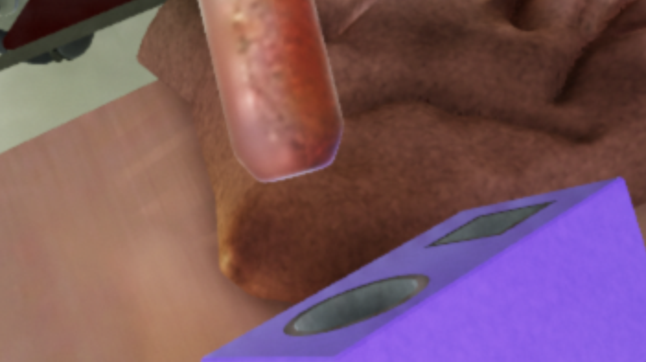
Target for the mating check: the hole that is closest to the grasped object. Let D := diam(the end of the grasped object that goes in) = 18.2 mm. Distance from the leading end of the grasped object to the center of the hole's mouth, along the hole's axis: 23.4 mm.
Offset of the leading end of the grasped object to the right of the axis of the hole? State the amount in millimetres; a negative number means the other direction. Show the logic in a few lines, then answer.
Leading end at [296, 175], hole at [354, 304]
Gap along the axis ≈ 23.4 mm
Pushed straight in, it lands at [346, 305]
Its miss has a component of 8.0 px left
Scale that way ≈ 6.1 px/mm
Offset = 8.0 / 6.1 = 1.3 mm
Final answer: -1.3
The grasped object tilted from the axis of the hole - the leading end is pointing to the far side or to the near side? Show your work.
If it were straight, the grasped object would be seen about 87° from end-on
It's seen about 93° from end-on
Its rear end leans 93 - 87 = 6° to the far side, so its leading end points to the near side
Final answer: near side
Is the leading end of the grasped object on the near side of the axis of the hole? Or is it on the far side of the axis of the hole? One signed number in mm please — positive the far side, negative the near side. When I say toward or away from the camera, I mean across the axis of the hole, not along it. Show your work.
Leading end at [296, 175], hole at [354, 304]
Gap along the axis ≈ 23.4 mm
Pushed straight in, it lands at [346, 305]
Its miss has a component of 1.3 px to the far side
Scale that way ≈ 1.34 px/mm
Offset = 1.3 / 1.34 = 1.0 mm
Final answer: 1.0
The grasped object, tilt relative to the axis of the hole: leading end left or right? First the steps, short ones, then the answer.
Leading end at [296, 175]
20 mm back along its center line: [268, 52]
If it were straight, that would be at [251, 57]
The difference has a component of 17.4 px right
At about 6.43 px/mm, that's 17.4 / 6.43 = 2.7 mm
Its rear end leans asin(2.7 / 20) = 8° that way, so its leading end points left
Final answer: left
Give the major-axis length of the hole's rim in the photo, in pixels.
131 px
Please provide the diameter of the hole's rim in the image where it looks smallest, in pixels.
29 px
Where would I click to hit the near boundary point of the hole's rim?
[360, 318]
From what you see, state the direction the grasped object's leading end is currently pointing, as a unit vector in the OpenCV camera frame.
[0.24, 0.96, 0.10]
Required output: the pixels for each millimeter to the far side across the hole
1.4
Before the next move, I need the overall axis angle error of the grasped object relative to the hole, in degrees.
9 degrees
